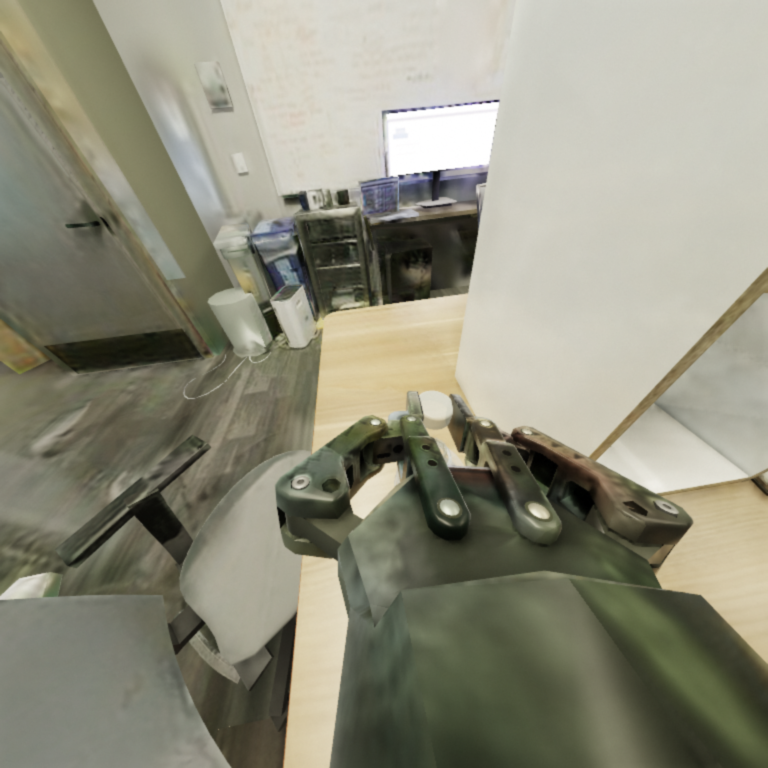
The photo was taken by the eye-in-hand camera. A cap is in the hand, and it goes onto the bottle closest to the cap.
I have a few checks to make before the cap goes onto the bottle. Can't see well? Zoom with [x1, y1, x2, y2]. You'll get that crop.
[370, 370, 480, 480]
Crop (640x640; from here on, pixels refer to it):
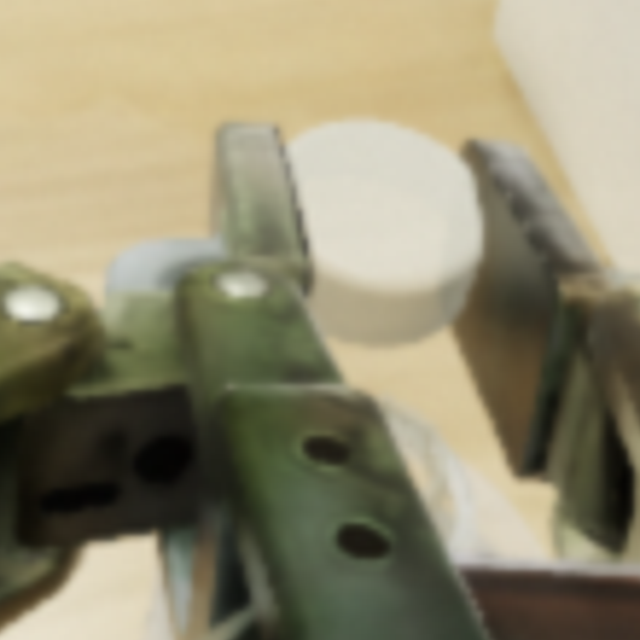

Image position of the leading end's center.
(362, 257)

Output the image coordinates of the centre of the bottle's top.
(372, 453)

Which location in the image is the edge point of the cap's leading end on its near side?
(352, 344)

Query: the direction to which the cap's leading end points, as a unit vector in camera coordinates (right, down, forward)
[-0.04, 0.71, 0.70]

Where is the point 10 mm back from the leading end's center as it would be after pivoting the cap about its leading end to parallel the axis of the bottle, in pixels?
(367, 200)

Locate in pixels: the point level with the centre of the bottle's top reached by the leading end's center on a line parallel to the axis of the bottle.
(346, 429)

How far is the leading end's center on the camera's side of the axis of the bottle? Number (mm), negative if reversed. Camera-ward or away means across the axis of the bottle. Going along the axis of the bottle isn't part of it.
-3

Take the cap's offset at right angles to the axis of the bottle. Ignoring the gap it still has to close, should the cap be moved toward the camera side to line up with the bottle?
Yes

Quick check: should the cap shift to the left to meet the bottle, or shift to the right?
It should shift to the right.

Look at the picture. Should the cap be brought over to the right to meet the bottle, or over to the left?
right

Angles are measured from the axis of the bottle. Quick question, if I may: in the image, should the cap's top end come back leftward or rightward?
It should come back 6° leftward.

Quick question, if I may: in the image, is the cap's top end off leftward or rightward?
It is off 6° rightward.
